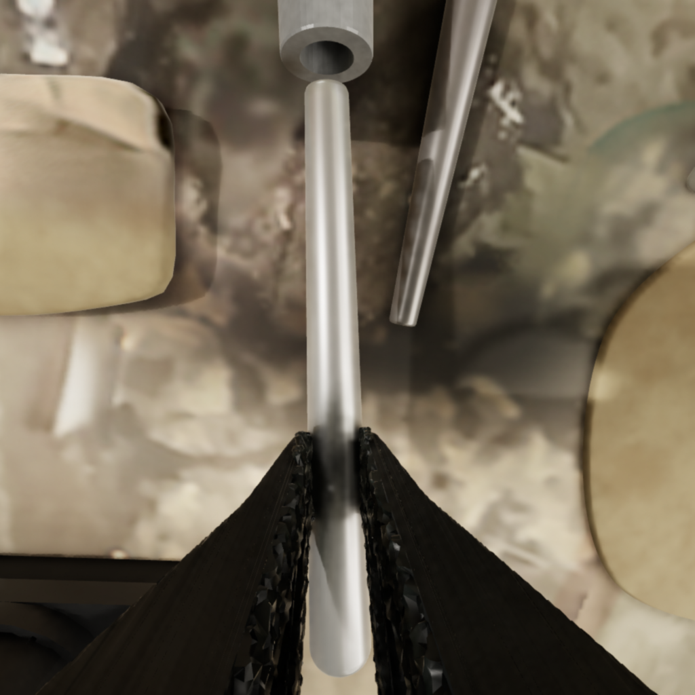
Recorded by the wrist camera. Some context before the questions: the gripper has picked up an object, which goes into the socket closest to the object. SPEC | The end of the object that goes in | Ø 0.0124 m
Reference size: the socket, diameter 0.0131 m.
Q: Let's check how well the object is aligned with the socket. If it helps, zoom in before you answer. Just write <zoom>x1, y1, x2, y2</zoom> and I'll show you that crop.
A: <zoom>170, 0, 530, 360</zoom>
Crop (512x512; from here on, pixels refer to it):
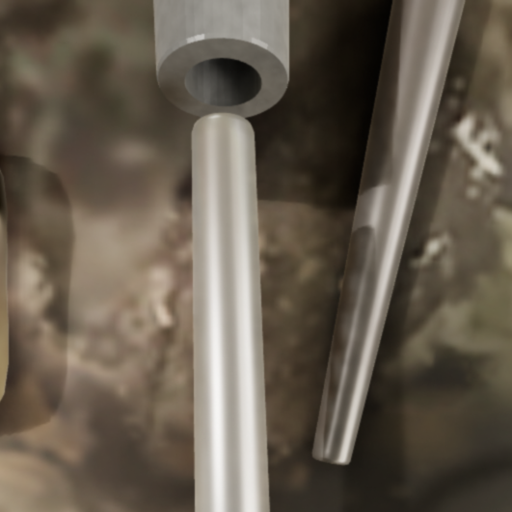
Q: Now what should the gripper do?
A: Shift the object 4 mm further from the camera. Then guide it straight in.
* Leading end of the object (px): (222, 127)
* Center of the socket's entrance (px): (223, 84)
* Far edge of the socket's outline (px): (223, 106)
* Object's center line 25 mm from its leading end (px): (226, 286)
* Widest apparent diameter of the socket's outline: 77 px
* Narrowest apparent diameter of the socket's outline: 48 px
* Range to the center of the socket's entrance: 11.2 cm
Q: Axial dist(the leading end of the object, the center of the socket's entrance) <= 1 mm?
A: No
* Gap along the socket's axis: 9 mm
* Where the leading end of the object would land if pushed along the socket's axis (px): (221, 69)
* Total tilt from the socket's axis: 1 degree
